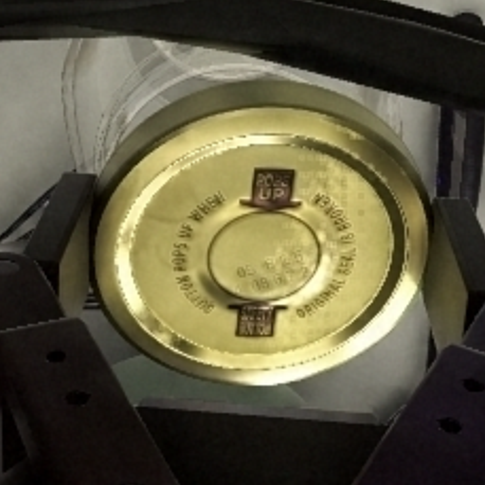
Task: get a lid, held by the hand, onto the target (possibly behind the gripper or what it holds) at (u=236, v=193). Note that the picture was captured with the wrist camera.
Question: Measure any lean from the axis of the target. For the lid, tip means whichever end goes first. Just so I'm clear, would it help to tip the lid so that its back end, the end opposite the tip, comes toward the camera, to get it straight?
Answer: Yes
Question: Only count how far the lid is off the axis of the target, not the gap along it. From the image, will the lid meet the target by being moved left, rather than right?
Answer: Yes
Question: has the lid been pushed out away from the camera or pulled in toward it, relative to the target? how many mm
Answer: pushed out away from the camera, 2.8 mm
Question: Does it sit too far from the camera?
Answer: Yes.
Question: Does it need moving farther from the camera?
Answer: No.
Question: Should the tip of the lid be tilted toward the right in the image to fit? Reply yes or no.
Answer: yes
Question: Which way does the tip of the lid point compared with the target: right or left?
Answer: Left
